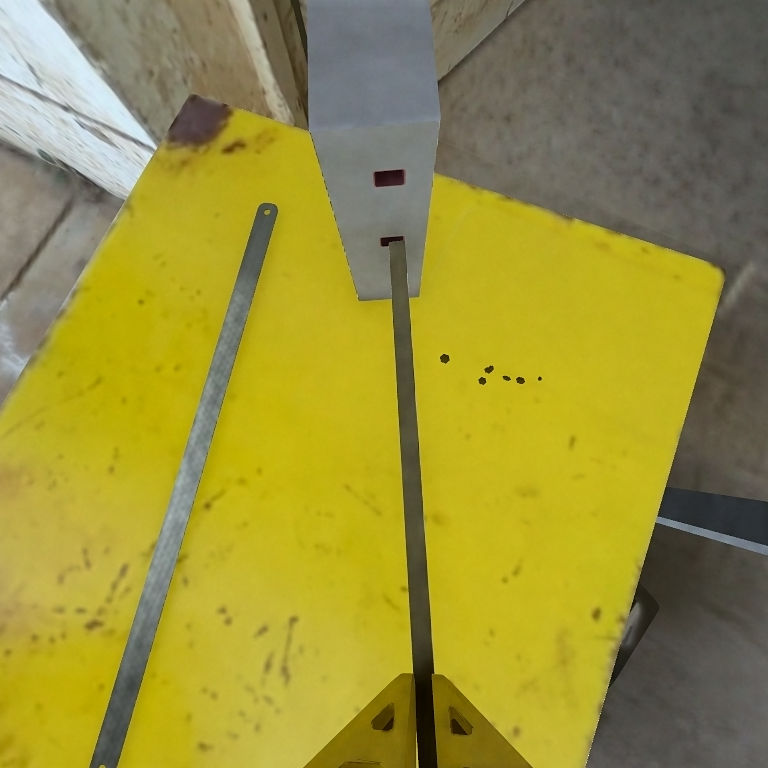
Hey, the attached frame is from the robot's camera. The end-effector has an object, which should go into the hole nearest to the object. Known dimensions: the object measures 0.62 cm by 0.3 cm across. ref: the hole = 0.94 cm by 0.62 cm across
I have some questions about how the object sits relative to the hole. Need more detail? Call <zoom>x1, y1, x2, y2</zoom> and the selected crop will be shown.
<zoom>300, 180, 460, 340</zoom>
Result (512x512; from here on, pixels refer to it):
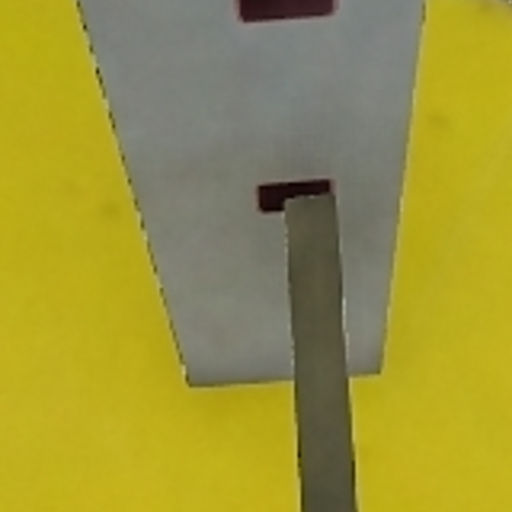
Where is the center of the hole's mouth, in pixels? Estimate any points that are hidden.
(295, 196)
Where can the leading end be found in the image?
(310, 201)
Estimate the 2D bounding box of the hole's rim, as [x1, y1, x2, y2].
[257, 179, 331, 213]
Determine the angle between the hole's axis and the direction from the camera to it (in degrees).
57.0°
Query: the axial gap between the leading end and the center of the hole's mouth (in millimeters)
7.1 mm
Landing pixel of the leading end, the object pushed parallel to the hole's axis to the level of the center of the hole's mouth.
(306, 147)
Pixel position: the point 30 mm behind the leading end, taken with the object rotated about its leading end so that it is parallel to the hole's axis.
(326, 442)
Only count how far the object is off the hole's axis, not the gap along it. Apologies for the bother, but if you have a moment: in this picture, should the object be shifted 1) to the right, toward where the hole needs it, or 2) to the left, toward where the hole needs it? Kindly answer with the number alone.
2
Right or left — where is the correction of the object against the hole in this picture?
Left
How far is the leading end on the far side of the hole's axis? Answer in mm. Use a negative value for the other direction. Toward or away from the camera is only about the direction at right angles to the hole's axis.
-9.7
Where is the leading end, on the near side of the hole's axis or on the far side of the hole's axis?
Near side
